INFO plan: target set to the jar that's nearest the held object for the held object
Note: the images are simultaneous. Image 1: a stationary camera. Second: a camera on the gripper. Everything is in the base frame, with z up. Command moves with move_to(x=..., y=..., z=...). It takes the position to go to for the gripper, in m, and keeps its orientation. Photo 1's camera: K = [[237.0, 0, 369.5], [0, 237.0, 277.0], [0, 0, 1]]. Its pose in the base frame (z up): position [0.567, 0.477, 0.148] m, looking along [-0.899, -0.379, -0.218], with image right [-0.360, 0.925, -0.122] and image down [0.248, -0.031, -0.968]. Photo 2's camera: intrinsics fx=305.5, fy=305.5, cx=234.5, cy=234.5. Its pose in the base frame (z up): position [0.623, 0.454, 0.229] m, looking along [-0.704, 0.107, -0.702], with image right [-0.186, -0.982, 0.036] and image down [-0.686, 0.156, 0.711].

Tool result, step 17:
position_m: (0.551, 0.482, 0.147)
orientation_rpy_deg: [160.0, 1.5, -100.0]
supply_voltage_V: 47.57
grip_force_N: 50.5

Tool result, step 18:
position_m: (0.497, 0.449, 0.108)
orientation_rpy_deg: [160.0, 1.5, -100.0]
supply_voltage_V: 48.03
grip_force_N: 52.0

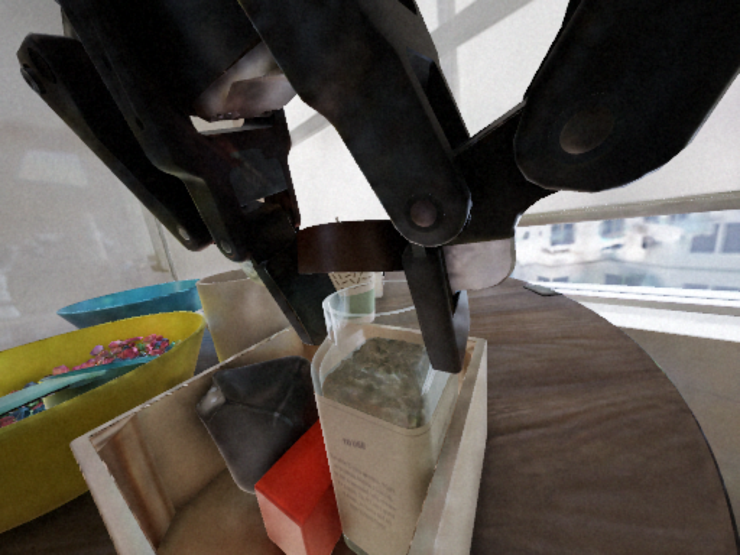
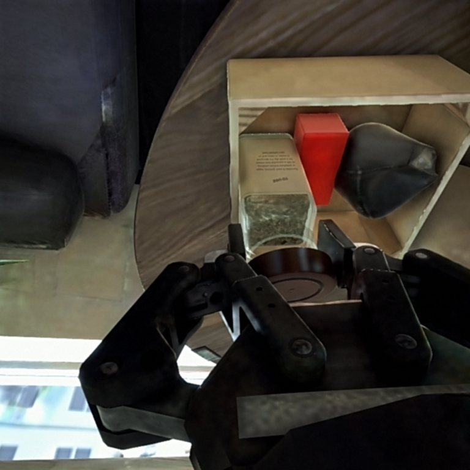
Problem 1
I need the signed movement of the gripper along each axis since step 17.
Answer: (-0.054, -0.033, -0.039)
